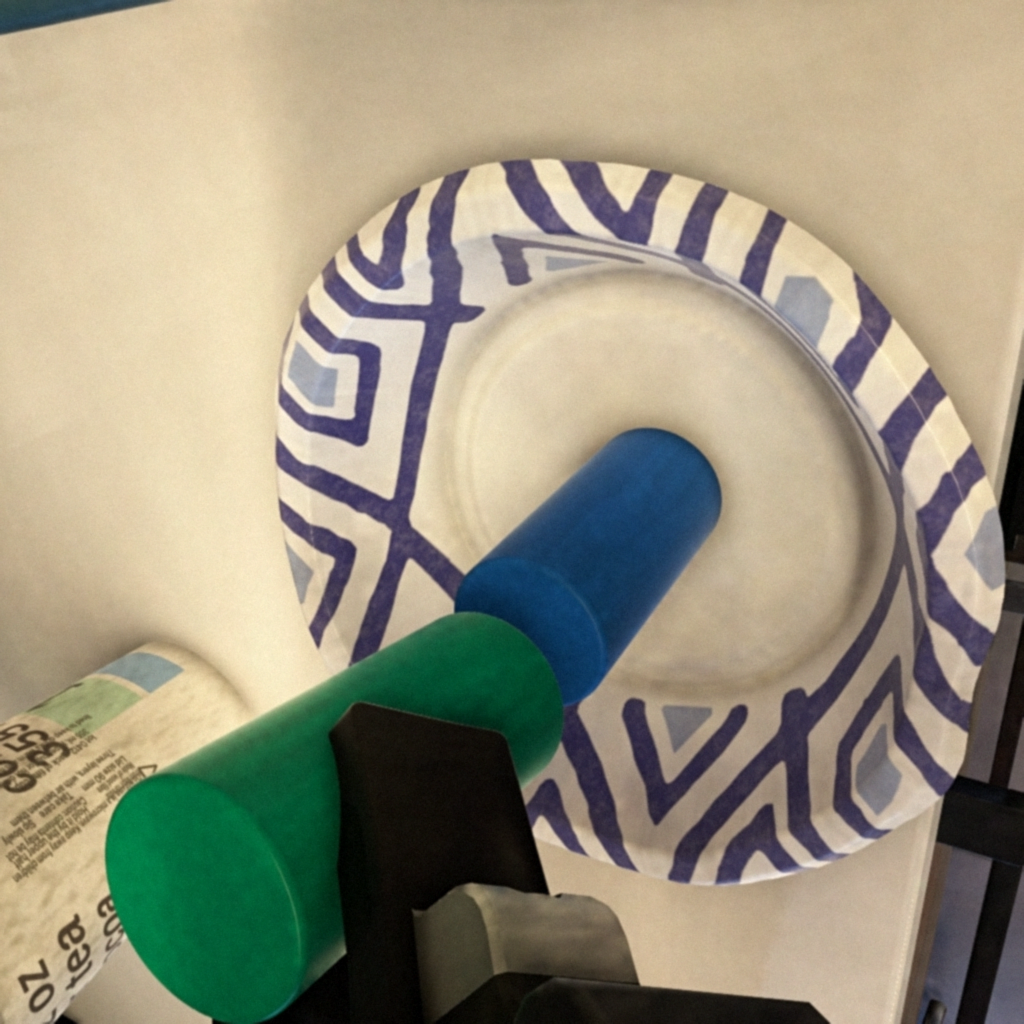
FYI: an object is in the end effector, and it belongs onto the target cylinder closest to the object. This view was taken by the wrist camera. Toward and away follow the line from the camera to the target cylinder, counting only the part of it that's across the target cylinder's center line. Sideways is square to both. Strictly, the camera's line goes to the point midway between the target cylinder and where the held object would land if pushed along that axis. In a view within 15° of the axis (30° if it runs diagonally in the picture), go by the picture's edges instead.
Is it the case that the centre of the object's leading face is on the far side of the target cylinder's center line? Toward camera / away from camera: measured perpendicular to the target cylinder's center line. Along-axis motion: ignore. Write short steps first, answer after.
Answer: Leading end at [483, 698], target cylinder at [525, 636]
Gap along the axis ≈ 17.7 mm
Pushed straight on, it lands at [536, 639]
Its miss has a component of 5.3 px to the near side
Scale that way ≈ 4.33 px/mm
Offset = 5.3 / 4.33 = 1.2 mm
Answer: No
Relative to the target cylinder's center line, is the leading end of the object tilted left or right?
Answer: Right
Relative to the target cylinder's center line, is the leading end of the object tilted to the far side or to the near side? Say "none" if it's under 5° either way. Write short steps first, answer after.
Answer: If it were straight, the object would be seen about 47° from end-on
It's seen about 37° from end-on
Its tail end leans 47 - 37 = 10° to the near side, so its leading end points to the far side
Answer: Far side
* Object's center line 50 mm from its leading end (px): [264, 855]
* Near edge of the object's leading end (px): [537, 642]
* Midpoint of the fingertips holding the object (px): [357, 803]
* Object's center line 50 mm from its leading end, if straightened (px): [271, 934]
